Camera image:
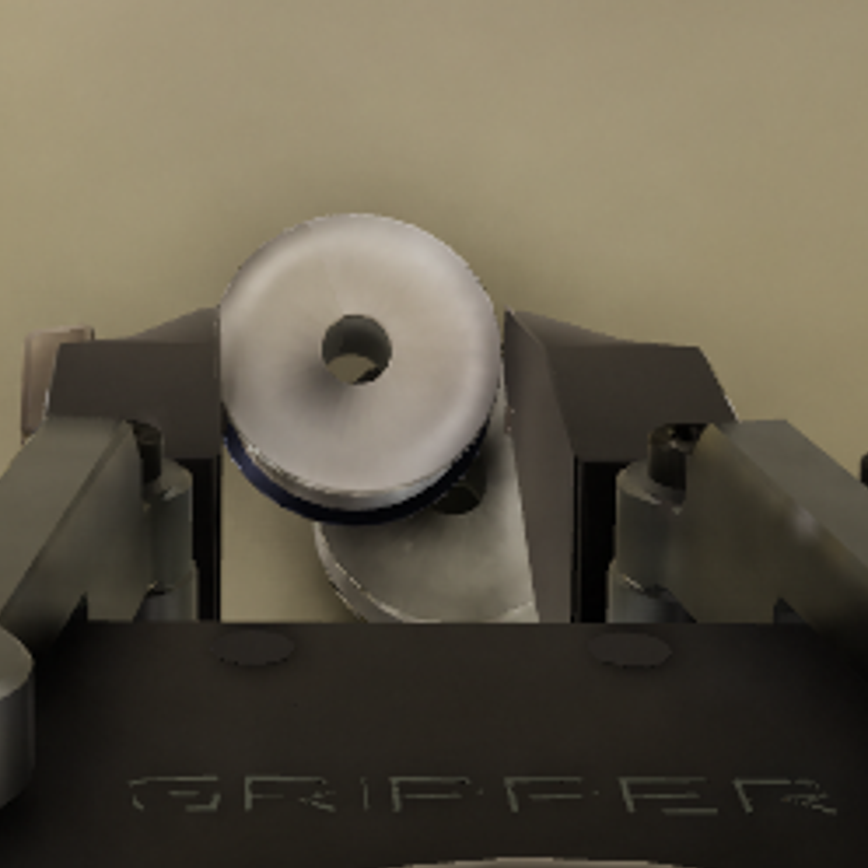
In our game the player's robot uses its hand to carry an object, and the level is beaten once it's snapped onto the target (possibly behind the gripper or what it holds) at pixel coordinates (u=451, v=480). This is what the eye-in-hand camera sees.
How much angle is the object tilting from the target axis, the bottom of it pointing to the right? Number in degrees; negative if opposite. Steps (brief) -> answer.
Bottom at (351, 388)
10 mm back along its center line: (356, 351)
If it were straight, that would be at (350, 349)
The difference has a component of 6.2 px to the right
At about 11.38 px/mm, that's 6.2 / 11.38 = 0.5 mm
Its back end leans asin(0.5 / 10) = 3° that way, so its bottom points to the left
=> -3

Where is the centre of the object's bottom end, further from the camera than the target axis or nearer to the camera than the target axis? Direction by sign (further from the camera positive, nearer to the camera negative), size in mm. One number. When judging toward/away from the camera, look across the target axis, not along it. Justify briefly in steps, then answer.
Bottom at (351, 388), target at (451, 480)
Gap along the axis ≈ 1.7 mm
Pushed straight on, it lands at (351, 395)
Its miss has a component of 82.0 px further from the camera
Scale that way ≈ 10.66 px/mm
Offset = 82.0 / 10.66 = 7.7 mm
=> 7.7

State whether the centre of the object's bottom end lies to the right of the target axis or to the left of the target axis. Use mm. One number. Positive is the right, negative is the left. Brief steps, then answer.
Bottom at (351, 388), target at (451, 480)
Gap along the axis ≈ 1.7 mm
Pushed straight on, it lands at (351, 395)
Its miss has a component of 101.5 px to the left
Scale that way ≈ 11.02 px/mm
Offset = 101.5 / 11.02 = 9.2 mm
=> -9.2

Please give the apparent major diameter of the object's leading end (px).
281 px

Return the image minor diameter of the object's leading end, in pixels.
268 px

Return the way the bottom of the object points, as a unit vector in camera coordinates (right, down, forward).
[0.00, 0.50, 0.86]

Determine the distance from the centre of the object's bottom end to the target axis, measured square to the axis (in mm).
12.0 mm
